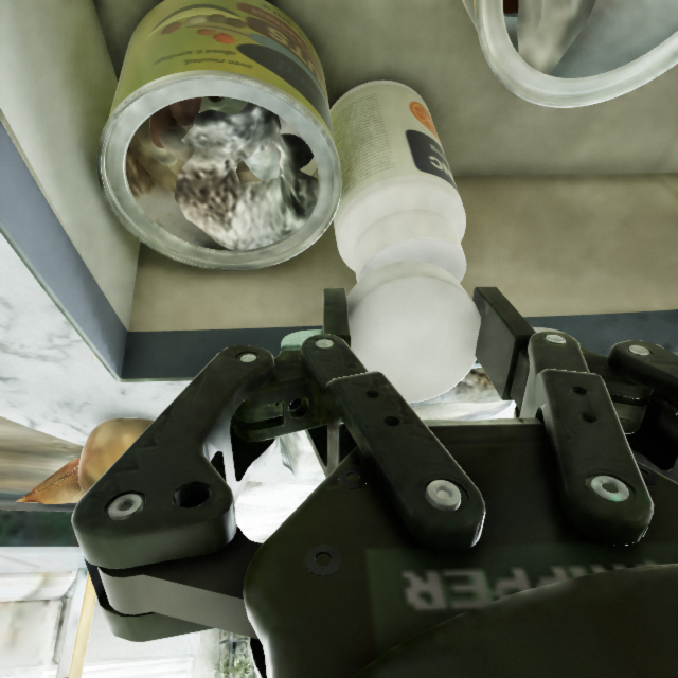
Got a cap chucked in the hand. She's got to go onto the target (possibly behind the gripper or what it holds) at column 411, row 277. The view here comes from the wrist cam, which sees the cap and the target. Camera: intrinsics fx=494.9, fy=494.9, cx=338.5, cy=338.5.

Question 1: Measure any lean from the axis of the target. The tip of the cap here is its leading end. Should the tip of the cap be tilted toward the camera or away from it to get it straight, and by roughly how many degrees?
Toward the camera, 29°
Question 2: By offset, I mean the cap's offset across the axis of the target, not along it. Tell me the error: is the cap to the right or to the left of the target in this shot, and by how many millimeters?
To the left, 7 millimeters
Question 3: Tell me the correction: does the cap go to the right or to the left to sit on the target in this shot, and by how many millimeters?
To the right, 7 millimeters
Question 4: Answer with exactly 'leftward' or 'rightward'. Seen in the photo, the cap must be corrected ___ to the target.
rightward
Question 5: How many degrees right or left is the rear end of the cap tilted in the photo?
4° right.
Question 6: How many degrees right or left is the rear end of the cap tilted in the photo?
4° right.
